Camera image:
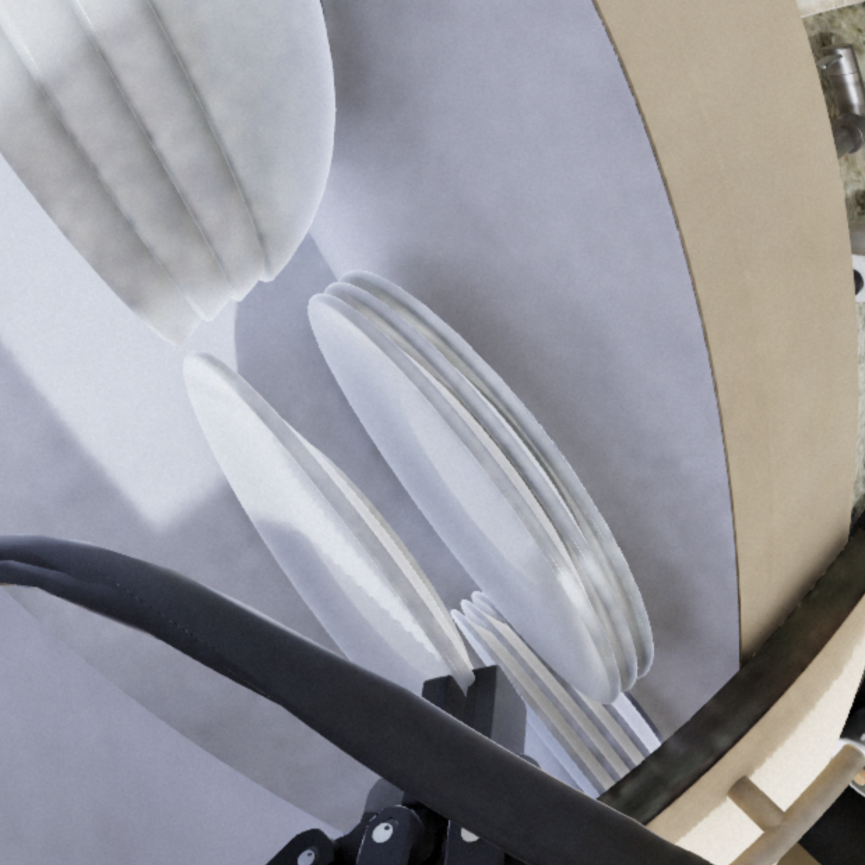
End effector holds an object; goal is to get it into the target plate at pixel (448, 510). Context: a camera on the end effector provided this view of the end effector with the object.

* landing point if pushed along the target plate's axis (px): [450, 505]
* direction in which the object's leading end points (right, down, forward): [0.78, -0.52, 0.34]
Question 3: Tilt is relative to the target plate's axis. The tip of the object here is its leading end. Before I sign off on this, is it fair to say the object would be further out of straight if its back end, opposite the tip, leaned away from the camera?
No
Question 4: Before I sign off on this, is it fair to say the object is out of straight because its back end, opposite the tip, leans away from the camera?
No
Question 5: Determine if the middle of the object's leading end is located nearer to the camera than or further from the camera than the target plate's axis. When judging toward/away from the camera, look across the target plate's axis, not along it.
nearer
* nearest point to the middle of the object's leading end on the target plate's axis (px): [370, 567]
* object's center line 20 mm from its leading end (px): [329, 593]
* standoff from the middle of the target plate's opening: 42.7 mm
